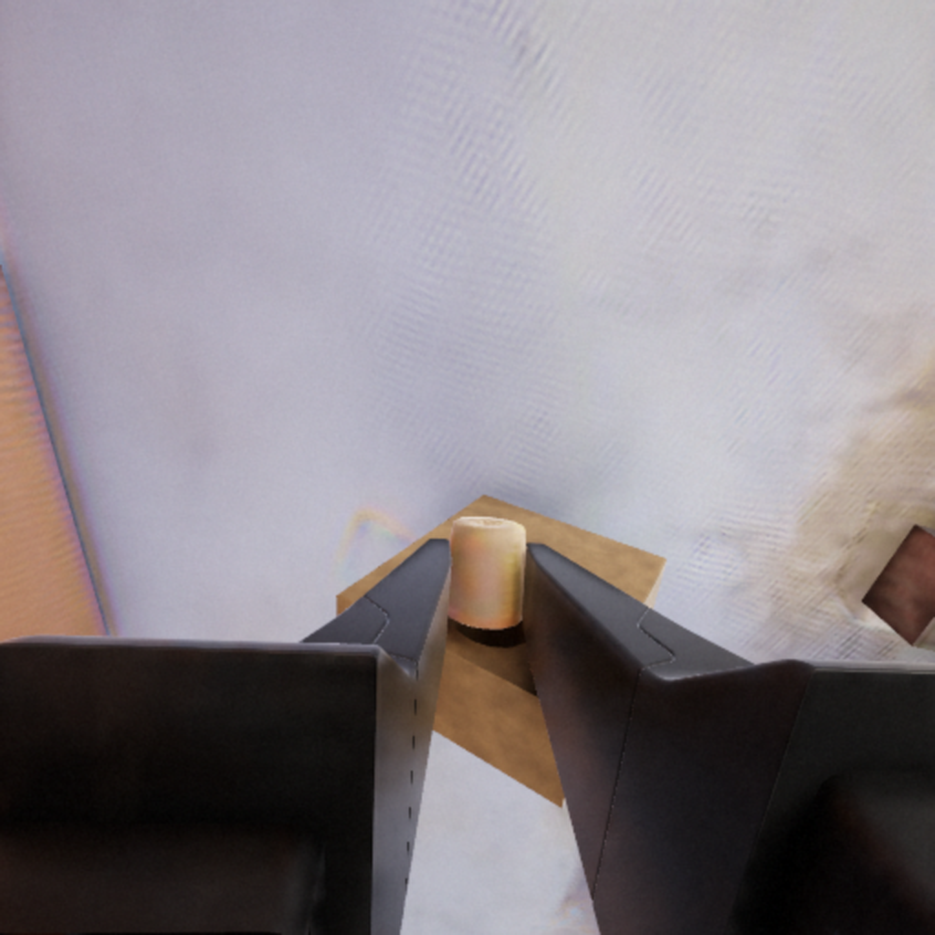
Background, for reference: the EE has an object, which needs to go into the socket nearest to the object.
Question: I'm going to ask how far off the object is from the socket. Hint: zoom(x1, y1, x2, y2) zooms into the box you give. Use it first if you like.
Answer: zoom(370, 500, 590, 720)
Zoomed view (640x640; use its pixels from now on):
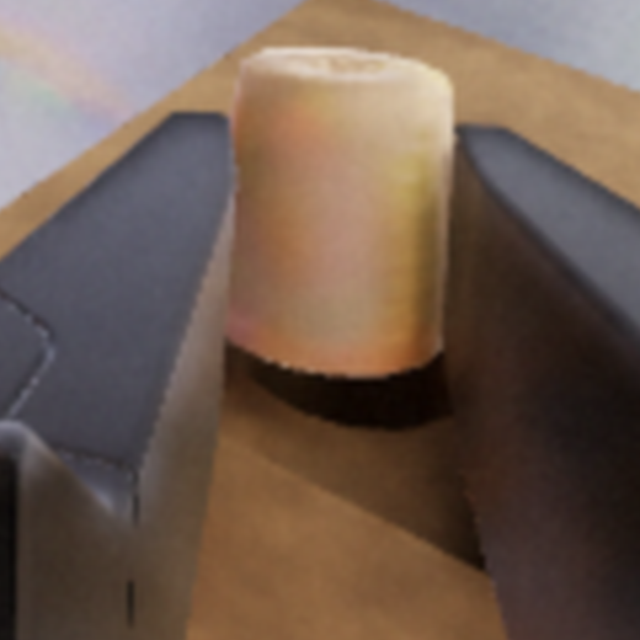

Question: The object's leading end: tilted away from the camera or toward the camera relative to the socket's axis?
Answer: Toward

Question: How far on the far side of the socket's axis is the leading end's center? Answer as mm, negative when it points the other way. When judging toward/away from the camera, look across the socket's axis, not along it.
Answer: -2.9

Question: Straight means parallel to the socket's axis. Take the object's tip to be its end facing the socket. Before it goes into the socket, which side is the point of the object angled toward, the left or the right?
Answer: It's angled toward the right.

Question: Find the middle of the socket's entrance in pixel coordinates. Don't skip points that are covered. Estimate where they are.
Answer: [348, 361]

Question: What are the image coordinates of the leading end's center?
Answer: [325, 336]

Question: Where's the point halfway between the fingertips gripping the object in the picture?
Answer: [326, 191]

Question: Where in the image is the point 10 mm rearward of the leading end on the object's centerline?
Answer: [335, 200]

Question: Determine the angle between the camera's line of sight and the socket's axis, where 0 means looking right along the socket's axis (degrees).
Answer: 50

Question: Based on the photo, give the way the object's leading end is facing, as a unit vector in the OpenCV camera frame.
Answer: [-0.06, 0.98, 0.17]

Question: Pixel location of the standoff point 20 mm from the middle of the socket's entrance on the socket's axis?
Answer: [378, 127]

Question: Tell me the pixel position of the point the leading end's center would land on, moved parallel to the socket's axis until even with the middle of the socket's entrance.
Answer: [319, 385]
